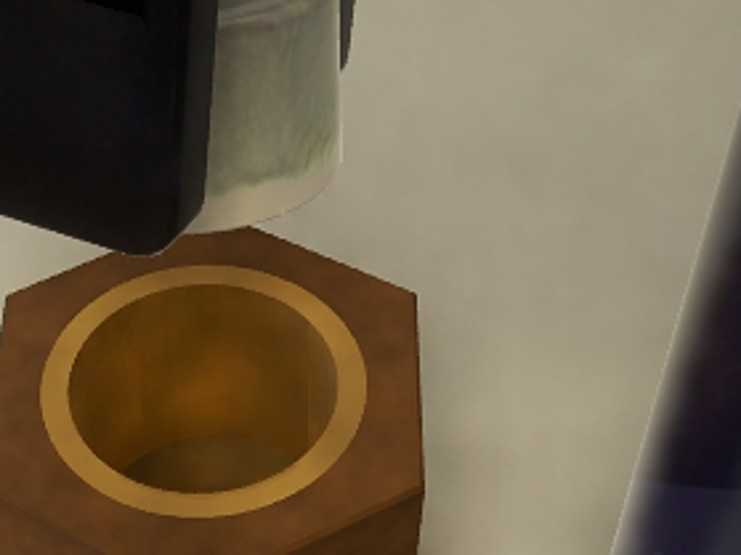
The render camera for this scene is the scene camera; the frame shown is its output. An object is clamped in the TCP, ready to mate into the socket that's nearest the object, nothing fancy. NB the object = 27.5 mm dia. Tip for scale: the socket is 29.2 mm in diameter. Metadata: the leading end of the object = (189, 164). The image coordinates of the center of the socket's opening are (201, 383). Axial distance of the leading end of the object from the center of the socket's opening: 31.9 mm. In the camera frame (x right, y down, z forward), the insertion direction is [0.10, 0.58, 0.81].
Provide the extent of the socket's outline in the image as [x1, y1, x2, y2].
[67, 284, 338, 493]
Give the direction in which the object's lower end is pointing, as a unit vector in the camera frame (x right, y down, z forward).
[0.09, 0.79, 0.61]
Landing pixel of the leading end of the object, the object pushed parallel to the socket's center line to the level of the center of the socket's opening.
(204, 386)
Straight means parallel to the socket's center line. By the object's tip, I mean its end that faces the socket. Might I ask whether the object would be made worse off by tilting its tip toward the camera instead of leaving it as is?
Yes
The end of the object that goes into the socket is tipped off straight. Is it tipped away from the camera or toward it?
toward
